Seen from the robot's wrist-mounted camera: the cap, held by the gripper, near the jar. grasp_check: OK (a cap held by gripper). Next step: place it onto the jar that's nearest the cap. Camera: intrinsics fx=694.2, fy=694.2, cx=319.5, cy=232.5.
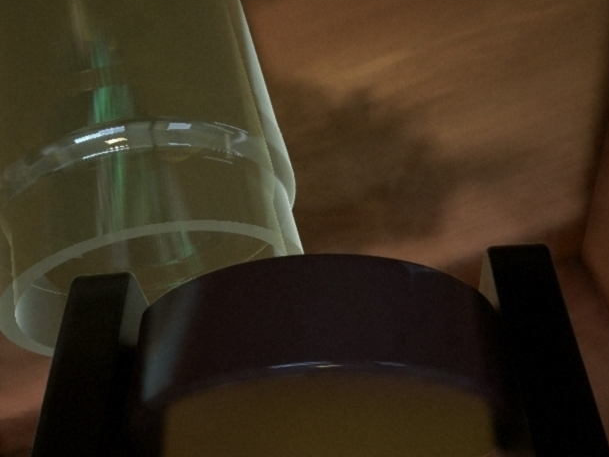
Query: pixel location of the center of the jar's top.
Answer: [161, 302]
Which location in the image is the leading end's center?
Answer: [317, 347]
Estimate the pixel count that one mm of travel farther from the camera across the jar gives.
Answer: 3.4
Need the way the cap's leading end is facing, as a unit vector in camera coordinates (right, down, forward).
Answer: [-0.04, -0.83, 0.56]
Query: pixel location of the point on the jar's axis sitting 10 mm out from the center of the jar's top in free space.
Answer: [173, 376]
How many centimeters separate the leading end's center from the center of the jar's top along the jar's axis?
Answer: 1.09 cm
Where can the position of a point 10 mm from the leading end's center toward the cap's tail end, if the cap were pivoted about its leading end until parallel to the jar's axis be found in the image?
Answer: [338, 426]
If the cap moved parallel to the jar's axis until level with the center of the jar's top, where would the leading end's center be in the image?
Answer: [296, 269]
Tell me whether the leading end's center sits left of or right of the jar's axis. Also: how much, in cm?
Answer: right, 1.78 cm
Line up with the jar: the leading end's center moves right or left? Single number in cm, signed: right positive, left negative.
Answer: -1.78
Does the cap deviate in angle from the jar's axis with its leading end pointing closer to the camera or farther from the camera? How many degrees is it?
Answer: farther, 5°
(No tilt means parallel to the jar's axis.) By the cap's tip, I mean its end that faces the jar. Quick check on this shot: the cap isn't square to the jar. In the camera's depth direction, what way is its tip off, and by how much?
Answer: Away from the camera, 5°
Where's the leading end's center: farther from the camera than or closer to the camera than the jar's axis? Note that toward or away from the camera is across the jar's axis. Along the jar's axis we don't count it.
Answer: closer
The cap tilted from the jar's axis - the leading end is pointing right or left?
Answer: right
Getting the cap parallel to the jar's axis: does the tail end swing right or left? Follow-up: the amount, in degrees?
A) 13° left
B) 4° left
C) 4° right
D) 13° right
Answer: D
